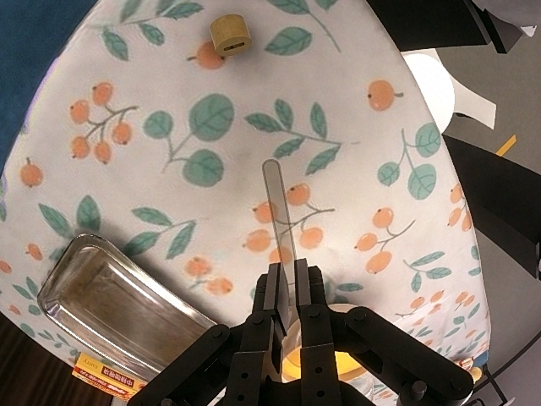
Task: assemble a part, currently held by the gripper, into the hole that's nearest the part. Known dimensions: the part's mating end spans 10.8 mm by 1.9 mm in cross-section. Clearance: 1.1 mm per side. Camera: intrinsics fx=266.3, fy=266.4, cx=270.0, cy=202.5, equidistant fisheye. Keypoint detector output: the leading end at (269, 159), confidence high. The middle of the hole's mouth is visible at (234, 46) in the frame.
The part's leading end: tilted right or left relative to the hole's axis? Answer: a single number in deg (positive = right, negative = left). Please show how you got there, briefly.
Leading end at (269, 159)
50 mm back along its center line: (285, 245)
If it were straight, that would be at (293, 241)
The difference has a component of 8.9 px left
At about 1.73 px/mm, that's 8.9 / 1.73 = 5.1 mm
Its back end leans asin(5.1 / 50) = 6° that way, so its leading end points right
Answer: 6
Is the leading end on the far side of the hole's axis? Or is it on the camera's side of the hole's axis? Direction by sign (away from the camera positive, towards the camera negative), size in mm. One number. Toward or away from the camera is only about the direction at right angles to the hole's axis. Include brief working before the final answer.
Leading end at (269, 159), hole at (234, 46)
Gap along the axis ≈ 72.2 mm
Pushed straight in, it lands at (236, 51)
Its miss has a component of 5.0 px away from the camera
Scale that way ≈ 0.76 px/mm
Offset = 5.0 / 0.76 = 6.6 mm
Answer: 6.6
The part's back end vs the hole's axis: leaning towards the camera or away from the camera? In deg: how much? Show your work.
If it were straight, the part would be seen about 85° from end-on
It's seen about 78° from end-on
Its back end leans 85 - 78 = 7° towards the camera, so its leading end points away from the camera
Answer: towards, 7°
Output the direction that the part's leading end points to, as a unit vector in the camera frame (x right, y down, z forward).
[-0.18, -0.98, 0.04]
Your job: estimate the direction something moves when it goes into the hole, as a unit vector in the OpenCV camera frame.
[-0.29, -0.95, -0.08]
